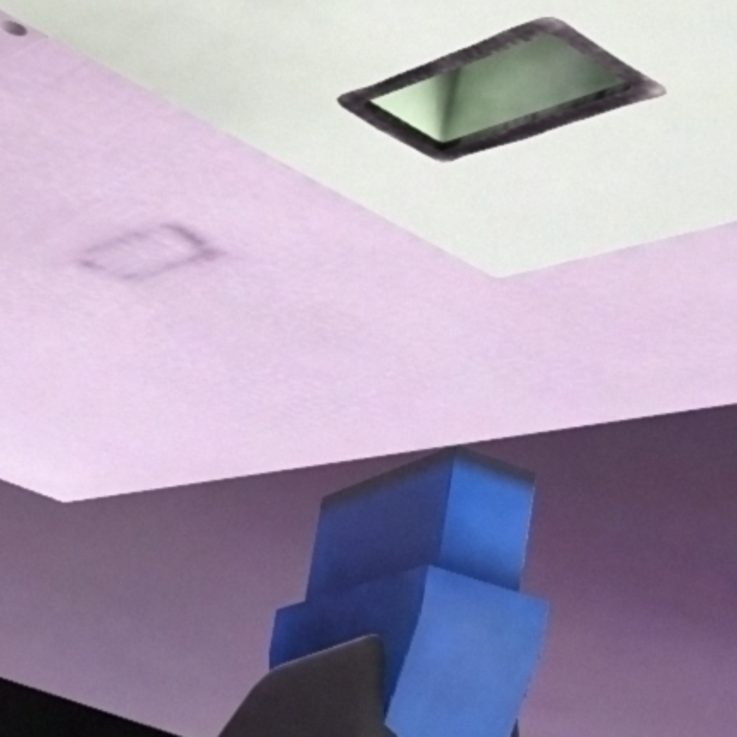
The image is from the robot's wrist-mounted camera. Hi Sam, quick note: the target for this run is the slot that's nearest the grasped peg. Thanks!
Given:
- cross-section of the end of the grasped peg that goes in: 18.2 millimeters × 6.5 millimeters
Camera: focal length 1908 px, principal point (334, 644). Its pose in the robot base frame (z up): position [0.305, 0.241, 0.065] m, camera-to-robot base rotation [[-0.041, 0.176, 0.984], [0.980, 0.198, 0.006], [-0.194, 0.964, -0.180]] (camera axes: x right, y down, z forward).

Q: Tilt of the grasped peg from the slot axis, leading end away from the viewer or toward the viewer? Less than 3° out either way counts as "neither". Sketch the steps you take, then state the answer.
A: Leading end at (424, 485)
10 mm back along its center line: (402, 624)
If it were straight, that would be at (396, 624)
The difference has a component of 1.1 px toward the viewer
At about 2.88 px/mm, that's 1.1 / 2.88 = 0.4 mm
Its tail end leans asin(0.4 / 10) = 2° that way, so its leading end points away from the viewer
Answer: neither
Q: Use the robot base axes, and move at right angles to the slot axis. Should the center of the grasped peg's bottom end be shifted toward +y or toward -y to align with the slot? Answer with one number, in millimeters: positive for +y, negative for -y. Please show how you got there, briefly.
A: Move to the right ≈ -0.6 mm, along [-0.03, 1.00, 0.00]
Move away from the viewer ≈ 0.2 mm, along [1.00, 0.03, 0.00]
y: -0.6 × 1.0 + 0.2 × 0.03 = -0.6 mm
Answer: -0.6
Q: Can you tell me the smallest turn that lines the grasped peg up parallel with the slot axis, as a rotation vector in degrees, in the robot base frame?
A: [2, 2, 0]
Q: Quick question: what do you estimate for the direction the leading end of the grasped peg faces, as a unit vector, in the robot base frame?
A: [0.04, -0.03, -1.00]
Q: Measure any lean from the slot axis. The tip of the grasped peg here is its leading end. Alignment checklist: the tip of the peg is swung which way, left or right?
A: left
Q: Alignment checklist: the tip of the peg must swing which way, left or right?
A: right
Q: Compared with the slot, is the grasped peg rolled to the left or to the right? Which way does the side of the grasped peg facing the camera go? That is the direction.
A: left
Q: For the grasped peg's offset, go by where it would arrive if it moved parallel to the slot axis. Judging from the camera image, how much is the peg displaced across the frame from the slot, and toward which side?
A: 0.6 mm toward the right
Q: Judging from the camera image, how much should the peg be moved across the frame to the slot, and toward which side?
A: 0.6 mm toward the left
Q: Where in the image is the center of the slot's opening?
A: (491, 96)
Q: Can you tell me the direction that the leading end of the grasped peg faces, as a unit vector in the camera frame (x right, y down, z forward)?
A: [0.16, -0.96, 0.22]
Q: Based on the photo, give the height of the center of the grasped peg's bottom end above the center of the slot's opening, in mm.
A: 29.6 mm
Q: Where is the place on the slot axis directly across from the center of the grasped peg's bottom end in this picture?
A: (415, 484)
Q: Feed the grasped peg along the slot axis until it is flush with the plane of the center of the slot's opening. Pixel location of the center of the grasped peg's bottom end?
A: (500, 97)
